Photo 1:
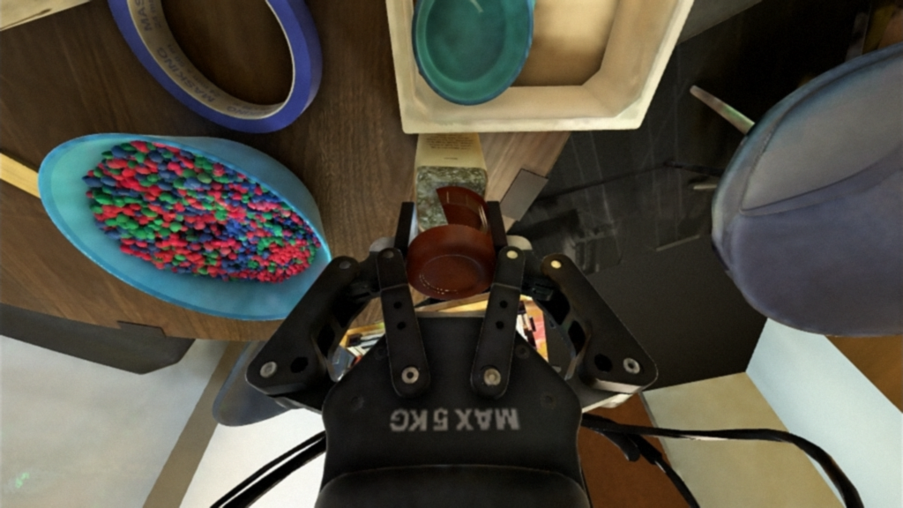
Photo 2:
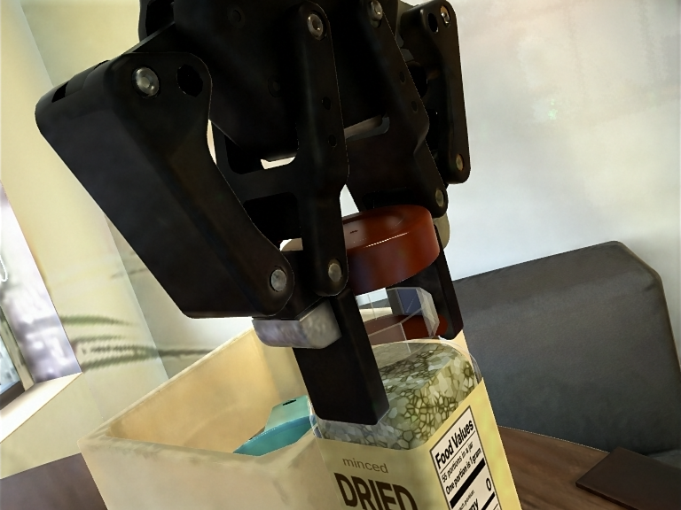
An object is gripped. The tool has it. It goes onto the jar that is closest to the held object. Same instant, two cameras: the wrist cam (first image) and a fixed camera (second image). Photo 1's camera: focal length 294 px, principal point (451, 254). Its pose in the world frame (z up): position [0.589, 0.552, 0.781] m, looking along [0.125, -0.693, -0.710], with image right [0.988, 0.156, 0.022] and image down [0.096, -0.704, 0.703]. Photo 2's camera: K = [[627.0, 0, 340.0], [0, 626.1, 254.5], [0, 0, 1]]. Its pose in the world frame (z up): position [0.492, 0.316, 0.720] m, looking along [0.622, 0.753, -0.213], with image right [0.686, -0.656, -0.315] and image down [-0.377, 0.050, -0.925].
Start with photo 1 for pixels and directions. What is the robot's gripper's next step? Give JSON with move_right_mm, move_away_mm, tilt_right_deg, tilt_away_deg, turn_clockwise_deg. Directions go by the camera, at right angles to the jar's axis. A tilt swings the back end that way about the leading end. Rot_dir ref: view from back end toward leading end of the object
{"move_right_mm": 0.3, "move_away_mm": -4.4, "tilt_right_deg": 1, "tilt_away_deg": -3, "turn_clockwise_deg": 0}
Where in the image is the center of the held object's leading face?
(451, 256)
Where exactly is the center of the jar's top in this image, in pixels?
(451, 231)
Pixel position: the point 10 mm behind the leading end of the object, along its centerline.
(451, 272)
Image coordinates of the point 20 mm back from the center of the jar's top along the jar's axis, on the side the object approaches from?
(451, 258)
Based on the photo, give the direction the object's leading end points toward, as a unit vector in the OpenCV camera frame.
[-0.01, -0.74, 0.67]
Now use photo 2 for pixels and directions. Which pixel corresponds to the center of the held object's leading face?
(364, 268)
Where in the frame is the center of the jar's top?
(367, 313)
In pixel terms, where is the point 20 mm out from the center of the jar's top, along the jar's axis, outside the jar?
(346, 250)
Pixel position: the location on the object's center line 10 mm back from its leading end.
(354, 236)
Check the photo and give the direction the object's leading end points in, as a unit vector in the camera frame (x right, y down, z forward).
[0.28, 0.92, 0.26]
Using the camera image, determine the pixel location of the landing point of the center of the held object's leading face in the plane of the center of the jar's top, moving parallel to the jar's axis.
(379, 312)
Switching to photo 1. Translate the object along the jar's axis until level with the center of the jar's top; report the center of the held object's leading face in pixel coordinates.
(450, 238)
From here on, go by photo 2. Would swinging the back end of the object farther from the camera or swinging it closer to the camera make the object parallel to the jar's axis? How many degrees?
farther, 3 deg
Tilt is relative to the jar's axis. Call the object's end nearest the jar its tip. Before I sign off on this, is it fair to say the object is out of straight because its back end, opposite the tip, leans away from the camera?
No
